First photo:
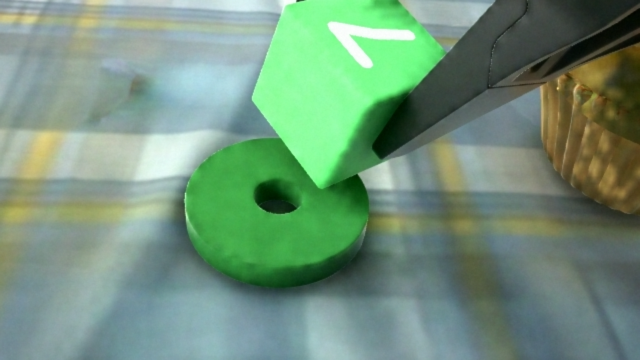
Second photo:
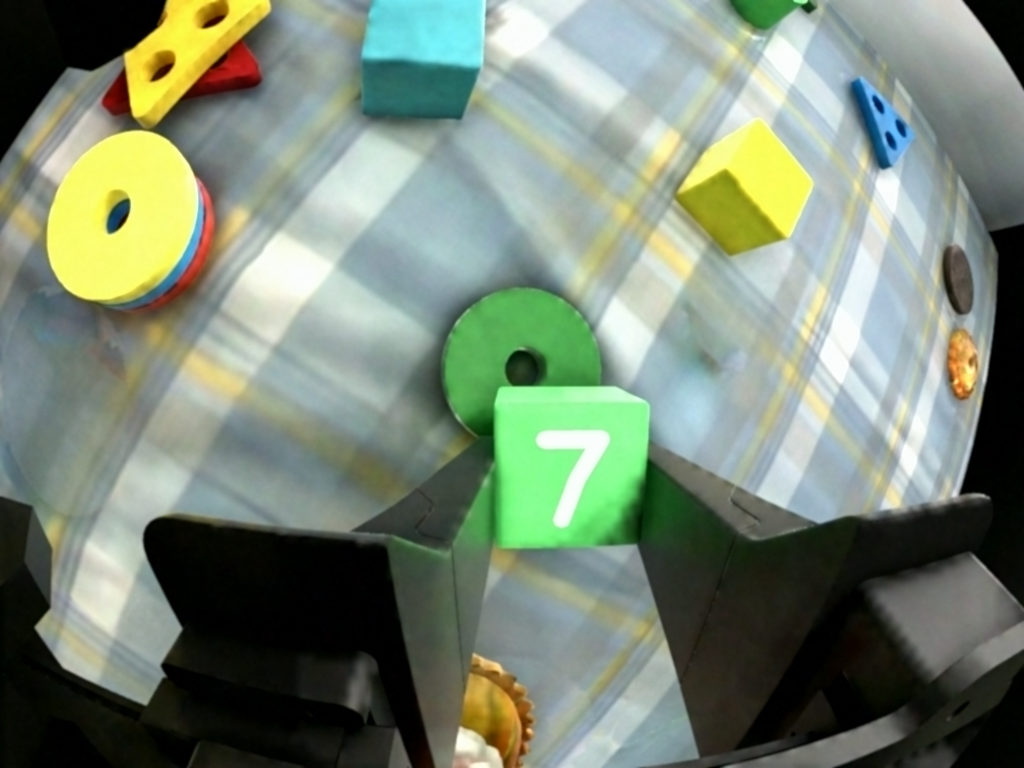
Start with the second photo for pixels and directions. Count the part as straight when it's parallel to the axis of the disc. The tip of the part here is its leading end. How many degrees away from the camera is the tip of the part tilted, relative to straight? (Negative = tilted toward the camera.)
14°
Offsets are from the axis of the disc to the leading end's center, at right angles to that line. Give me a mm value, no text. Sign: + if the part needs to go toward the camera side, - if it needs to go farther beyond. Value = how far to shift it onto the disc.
8.9
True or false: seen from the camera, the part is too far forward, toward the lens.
False
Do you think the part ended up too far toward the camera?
No
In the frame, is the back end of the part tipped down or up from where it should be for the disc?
down
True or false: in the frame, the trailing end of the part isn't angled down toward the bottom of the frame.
False
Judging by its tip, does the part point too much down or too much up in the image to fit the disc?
up
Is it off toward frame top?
No
